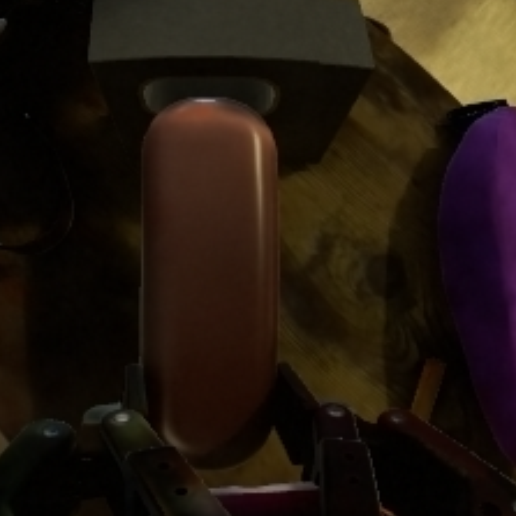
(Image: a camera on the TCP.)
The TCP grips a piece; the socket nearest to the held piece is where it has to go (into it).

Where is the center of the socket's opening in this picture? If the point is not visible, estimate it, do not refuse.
(209,98)
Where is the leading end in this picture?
(208,103)
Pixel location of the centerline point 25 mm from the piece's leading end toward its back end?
(209,163)
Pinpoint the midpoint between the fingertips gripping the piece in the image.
(207,384)
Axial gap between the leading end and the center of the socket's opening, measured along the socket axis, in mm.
11.0 mm
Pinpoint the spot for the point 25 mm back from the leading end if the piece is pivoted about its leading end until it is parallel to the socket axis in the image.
(209,160)
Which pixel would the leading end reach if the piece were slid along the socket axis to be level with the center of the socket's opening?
(207,80)
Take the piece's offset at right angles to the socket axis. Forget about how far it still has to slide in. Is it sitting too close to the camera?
Yes
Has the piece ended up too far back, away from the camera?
No
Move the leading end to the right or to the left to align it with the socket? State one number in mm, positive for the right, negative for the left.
0.5
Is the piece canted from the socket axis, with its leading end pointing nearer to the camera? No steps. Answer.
yes
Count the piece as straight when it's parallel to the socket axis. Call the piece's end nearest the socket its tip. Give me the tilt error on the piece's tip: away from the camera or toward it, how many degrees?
Toward the camera, 6°
